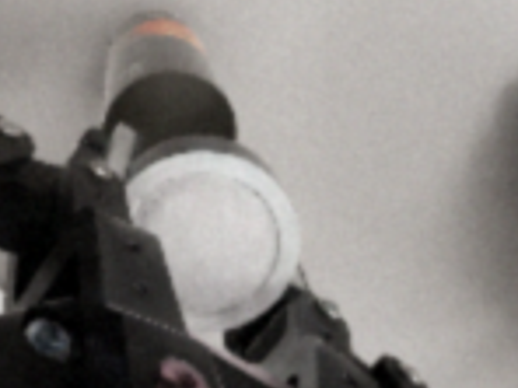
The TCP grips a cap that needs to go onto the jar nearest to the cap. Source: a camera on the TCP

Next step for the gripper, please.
Tilt the cap's rear end 2.2° right and 7.9° to the far side, pivoting on its leading end. Move the cap 2.8 mm left and 2.1 mm to the near side. Then guide it straight on.
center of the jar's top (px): (169, 136)
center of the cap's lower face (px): (198, 221)
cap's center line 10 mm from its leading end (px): (200, 240)
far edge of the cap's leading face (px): (213, 300)
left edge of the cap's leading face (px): (110, 237)
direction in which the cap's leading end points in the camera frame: [0.01, -0.22, 0.97]
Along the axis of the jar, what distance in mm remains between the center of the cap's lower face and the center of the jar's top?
Unclear at this size: about 31 to 50 mm. A closer look would help.
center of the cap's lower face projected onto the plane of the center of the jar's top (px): (180, 140)
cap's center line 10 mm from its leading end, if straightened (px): (203, 246)
